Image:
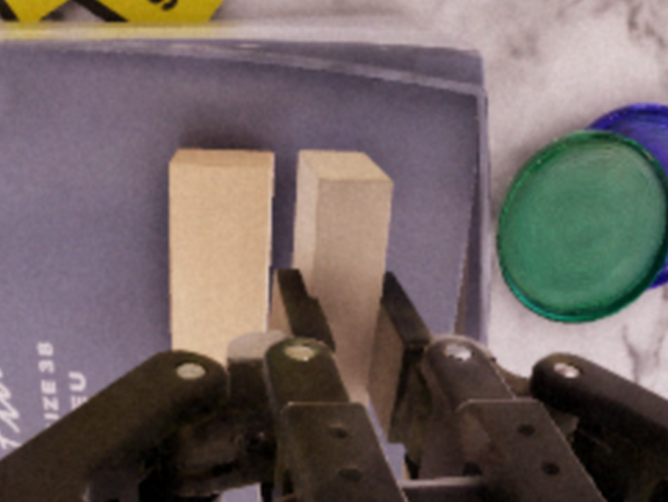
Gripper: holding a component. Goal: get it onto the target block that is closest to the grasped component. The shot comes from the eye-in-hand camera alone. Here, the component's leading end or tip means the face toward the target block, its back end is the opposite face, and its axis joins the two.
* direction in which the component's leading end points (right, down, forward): [-0.03, -0.39, 0.92]

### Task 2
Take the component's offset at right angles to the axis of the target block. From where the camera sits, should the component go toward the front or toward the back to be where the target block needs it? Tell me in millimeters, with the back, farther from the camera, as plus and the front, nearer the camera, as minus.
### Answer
+9.9 mm

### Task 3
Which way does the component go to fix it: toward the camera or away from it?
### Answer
Away from the camera, 9.9 mm.
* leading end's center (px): (320,309)
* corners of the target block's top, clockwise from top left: (166,162), (273,165), (262,425), (171,420)
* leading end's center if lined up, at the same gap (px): (211,337)
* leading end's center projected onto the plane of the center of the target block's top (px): (318,277)
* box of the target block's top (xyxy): [166, 162, 273, 425]
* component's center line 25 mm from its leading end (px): (340,357)
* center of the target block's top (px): (218,304)

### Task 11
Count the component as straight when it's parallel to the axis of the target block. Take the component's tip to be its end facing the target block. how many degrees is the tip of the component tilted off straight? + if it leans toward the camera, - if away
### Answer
-4°

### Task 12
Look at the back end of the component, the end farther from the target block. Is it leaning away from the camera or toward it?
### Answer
Toward it
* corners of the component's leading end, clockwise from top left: (298,149), (364,151), (336,443), (279,444)

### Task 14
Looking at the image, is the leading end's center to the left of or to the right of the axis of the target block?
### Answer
right

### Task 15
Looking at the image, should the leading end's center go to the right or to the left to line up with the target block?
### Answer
left
